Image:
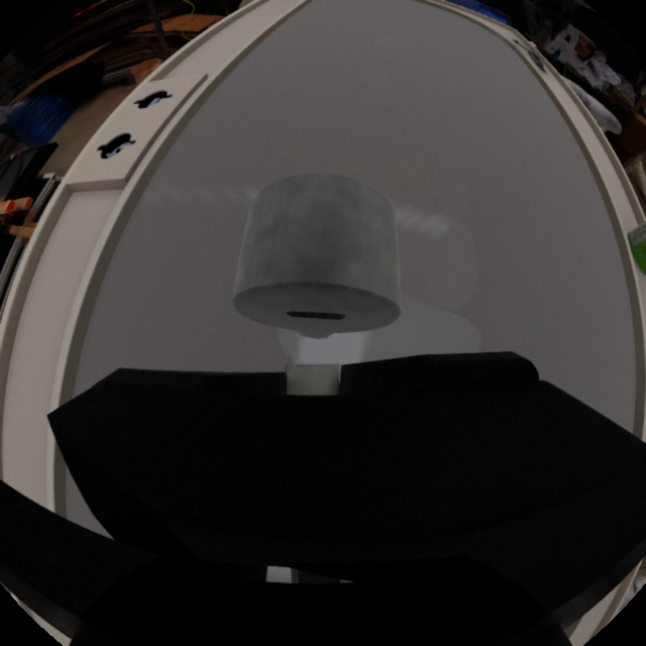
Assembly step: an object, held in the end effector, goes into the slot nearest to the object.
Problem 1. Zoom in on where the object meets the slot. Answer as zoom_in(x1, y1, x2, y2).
zoom_in(280, 270, 410, 400)
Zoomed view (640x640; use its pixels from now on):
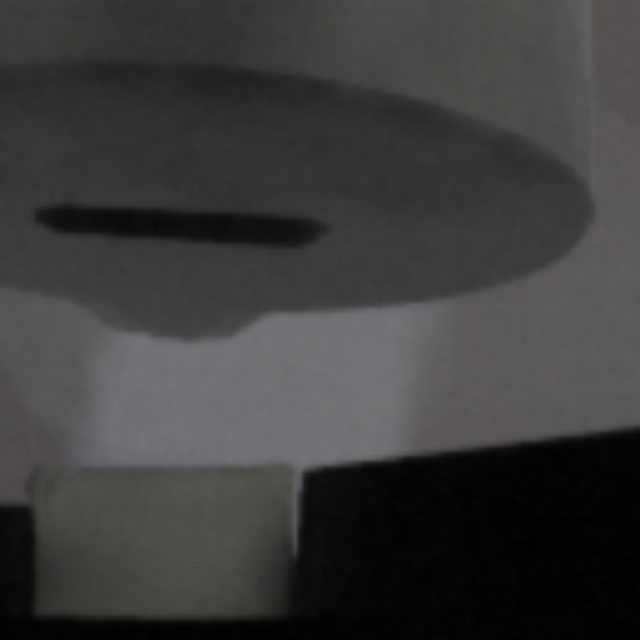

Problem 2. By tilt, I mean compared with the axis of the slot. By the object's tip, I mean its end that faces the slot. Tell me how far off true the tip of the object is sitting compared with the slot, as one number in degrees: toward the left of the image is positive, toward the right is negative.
4°

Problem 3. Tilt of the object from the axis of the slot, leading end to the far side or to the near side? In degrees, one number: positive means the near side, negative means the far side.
-13

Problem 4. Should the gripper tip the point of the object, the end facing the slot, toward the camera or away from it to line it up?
Toward the camera

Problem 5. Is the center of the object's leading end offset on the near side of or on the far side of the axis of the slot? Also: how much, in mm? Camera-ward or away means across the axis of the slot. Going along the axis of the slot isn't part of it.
far side, 0.5 mm

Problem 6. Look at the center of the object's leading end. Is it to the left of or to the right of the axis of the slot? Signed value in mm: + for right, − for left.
-0.3
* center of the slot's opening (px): (179,225)
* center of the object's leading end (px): (161,463)
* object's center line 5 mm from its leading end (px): (161,520)
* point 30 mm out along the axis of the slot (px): (157,578)
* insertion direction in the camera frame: [0.06, -0.97, 0.24]
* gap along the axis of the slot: 20.4 mm
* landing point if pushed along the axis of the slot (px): (176,226)
